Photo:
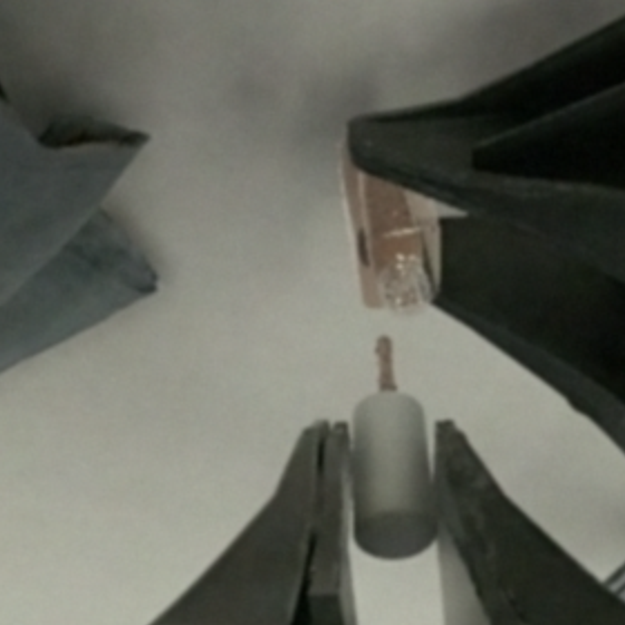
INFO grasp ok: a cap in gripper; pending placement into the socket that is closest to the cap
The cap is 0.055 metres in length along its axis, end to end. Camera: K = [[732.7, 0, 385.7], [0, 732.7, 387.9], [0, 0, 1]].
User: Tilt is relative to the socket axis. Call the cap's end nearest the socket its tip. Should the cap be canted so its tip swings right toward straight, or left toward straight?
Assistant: Left
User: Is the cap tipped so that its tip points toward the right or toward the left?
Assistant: Its tip points toward the right.
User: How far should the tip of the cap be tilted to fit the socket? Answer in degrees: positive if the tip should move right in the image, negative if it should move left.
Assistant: -4°
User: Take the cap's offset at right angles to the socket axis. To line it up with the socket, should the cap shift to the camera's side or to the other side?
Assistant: the camera's side
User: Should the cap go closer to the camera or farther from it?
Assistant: Closer
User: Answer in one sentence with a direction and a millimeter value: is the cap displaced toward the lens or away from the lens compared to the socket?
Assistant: It is displaced 3.3 mm away from the lens.
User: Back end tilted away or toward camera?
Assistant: toward
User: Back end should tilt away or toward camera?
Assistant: away
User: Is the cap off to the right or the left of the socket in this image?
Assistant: The left
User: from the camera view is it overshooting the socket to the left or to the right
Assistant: to the left
